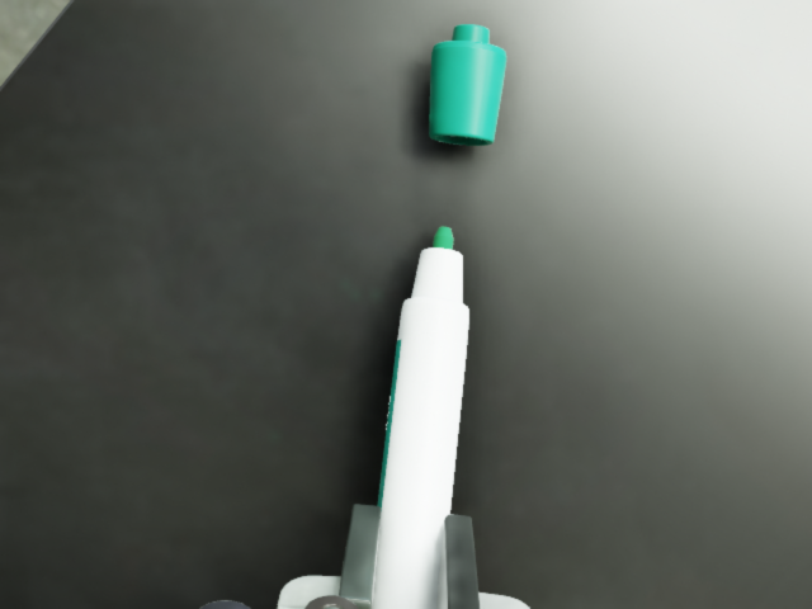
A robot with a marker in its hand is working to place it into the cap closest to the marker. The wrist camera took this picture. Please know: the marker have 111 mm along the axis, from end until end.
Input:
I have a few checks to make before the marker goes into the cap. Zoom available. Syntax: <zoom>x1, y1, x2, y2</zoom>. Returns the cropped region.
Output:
<zoom>280, 110, 640, 470</zoom>
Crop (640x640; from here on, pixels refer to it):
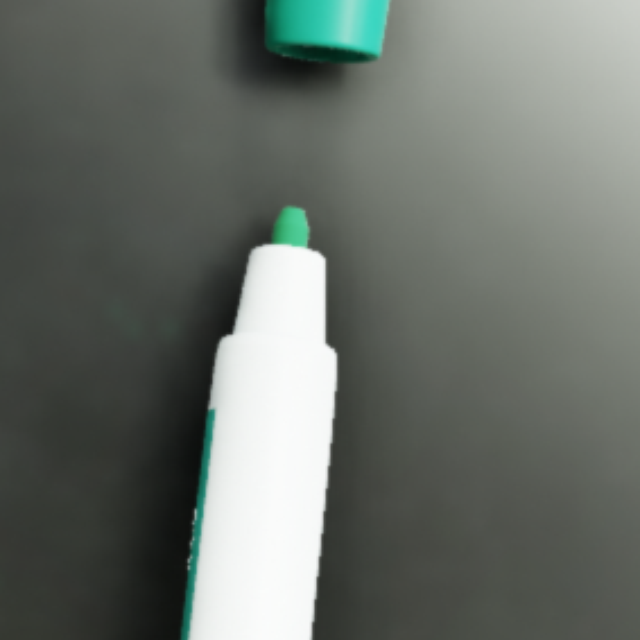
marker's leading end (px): [293, 209]
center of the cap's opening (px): [322, 53]
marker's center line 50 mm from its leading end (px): [255, 549]
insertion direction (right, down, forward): [0.11, -0.99, -0.06]
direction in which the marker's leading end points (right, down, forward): [0.12, -0.97, 0.21]
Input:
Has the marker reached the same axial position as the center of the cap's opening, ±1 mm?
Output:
no
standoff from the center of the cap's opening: 22.6 mm
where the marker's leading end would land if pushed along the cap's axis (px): [311, 55]
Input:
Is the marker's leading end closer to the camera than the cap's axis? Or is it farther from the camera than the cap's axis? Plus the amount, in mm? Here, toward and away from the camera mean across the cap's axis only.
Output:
Can't tell exactly from this view: probably between 5.0 mm closer and 5.0 mm farther. A closer look or another angle would help.
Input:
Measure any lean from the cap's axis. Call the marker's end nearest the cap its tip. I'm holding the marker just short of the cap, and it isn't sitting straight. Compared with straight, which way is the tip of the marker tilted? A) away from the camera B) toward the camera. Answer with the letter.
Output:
A
